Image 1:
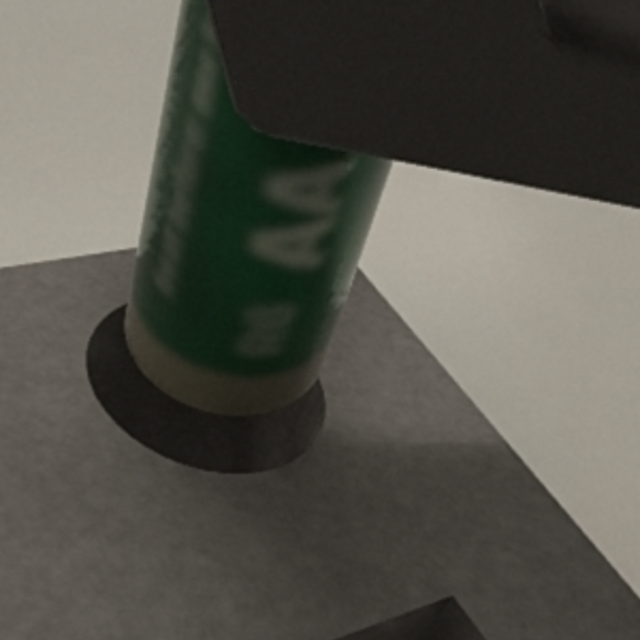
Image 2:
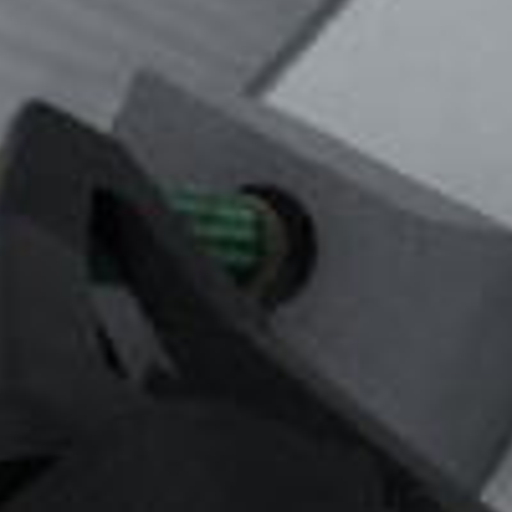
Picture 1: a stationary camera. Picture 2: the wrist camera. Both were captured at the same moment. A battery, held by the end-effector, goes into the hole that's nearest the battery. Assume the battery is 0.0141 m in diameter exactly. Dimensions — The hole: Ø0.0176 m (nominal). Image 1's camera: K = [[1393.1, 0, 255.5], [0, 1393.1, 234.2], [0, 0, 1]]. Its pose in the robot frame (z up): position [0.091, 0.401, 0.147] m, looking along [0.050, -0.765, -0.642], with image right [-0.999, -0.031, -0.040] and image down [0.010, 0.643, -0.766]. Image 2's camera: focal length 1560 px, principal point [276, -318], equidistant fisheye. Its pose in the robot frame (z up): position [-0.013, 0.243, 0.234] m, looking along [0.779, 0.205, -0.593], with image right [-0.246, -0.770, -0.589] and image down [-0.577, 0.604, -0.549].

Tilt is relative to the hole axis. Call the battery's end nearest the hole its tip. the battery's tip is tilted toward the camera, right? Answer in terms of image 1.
no
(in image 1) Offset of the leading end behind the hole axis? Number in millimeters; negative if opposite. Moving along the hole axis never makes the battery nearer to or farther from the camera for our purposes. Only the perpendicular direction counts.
+0.1
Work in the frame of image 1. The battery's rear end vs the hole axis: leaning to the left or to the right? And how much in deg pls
4° left
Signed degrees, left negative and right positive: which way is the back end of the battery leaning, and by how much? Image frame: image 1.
-4°
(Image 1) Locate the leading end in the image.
[224, 340]
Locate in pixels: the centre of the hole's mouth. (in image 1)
[207, 378]
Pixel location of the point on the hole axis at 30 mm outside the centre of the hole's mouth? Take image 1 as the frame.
[347, 17]
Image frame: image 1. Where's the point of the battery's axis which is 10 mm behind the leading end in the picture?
[249, 242]
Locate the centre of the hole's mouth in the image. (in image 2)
[256, 248]
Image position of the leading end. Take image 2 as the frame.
[245, 247]
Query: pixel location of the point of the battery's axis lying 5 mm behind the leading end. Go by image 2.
[222, 245]
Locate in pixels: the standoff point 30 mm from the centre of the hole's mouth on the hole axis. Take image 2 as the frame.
[144, 235]
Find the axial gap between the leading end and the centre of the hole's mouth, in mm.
3.7
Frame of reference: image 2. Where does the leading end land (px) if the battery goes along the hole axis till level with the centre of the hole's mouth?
[257, 249]
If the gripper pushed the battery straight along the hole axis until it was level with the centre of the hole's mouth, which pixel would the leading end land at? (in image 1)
[209, 378]
